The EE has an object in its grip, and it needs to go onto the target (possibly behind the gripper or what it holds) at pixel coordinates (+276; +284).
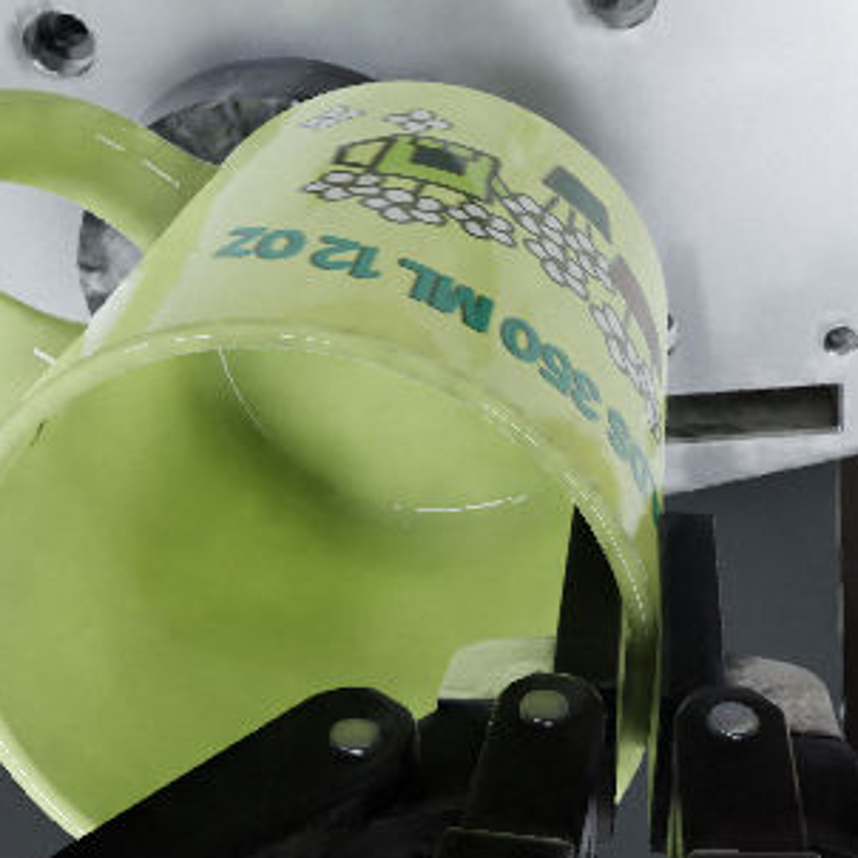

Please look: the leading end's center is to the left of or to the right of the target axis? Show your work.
Leading end at [421, 313], target at [276, 284]
Gap along the axis ≈ 10.5 mm
Pushed straight on, it lands at [426, 281]
Its miss has a component of 145.8 px to the right
Scale that way ≈ 5.66 px/mm
Offset = 145.8 / 5.66 = 25.8 mm
Answer: right
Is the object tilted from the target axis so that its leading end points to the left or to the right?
right
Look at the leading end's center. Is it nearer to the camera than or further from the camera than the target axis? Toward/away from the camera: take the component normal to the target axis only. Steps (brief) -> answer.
Leading end at [421, 313], target at [276, 284]
Gap along the axis ≈ 10.5 mm
Pushed straight on, it lands at [426, 281]
Its miss has a component of 35.7 px nearer to the camera
Scale that way ≈ 4.79 px/mm
Offset = 35.7 / 4.79 = 7.5 mm
Answer: nearer
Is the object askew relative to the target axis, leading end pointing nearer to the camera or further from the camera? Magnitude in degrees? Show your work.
If it were straight, the object would be seen about 32° from end-on
It's seen about 27° from end-on
Its rear end leans 32 - 27 = 5° nearer to the camera, so its leading end points further from the camera
Answer: further, 5°
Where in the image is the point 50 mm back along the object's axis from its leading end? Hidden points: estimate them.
[365, 460]
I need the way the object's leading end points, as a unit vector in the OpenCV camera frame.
[0.11, -0.38, 0.92]
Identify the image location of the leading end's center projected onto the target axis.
[266, 315]
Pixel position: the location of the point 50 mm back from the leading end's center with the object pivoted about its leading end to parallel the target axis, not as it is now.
[393, 497]
